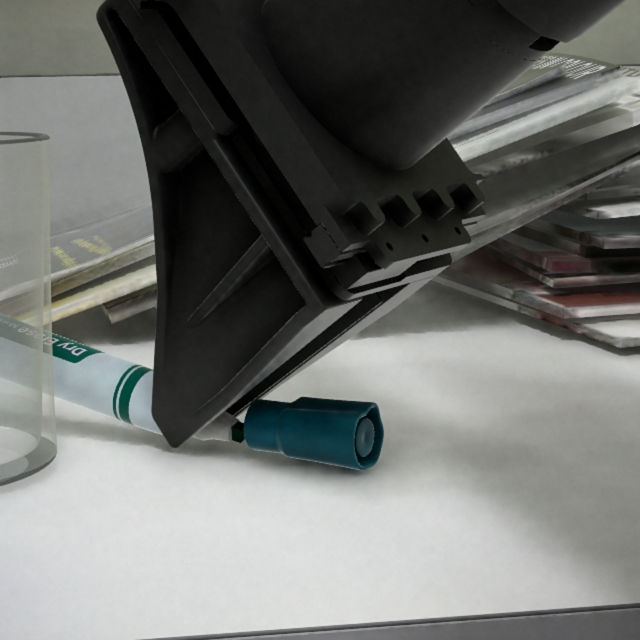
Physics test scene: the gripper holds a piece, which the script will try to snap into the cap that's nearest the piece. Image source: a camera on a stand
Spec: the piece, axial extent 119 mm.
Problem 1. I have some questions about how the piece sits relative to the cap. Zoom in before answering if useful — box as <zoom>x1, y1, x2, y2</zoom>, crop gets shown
<zoom>180, 360, 310, 490</zoom>
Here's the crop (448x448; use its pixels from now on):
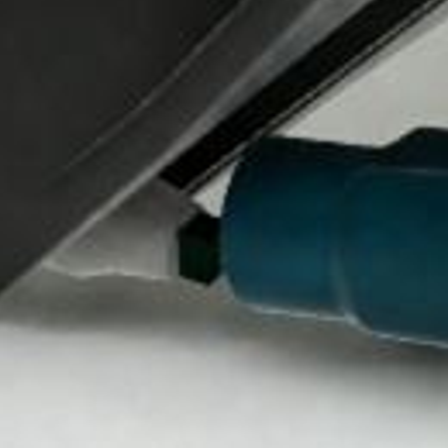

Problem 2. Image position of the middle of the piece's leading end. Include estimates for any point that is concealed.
[242, 255]

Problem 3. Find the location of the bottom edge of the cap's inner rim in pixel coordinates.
[254, 300]

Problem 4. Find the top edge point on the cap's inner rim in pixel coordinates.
[274, 144]

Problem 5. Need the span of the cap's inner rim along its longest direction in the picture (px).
155

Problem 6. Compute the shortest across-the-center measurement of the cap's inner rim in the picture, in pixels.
81

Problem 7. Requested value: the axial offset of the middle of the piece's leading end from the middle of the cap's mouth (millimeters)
3.6

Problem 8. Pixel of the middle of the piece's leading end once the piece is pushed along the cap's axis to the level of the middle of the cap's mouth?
[279, 259]

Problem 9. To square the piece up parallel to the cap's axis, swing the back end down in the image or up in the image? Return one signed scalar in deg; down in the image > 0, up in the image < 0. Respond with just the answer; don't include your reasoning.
+11

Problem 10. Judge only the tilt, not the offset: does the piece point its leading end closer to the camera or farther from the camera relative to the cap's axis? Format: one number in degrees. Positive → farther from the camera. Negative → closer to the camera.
+3

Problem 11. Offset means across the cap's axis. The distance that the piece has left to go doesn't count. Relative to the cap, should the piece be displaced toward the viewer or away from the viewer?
Toward the viewer

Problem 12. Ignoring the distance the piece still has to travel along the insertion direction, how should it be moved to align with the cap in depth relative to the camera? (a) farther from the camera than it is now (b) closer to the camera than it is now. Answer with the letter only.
b
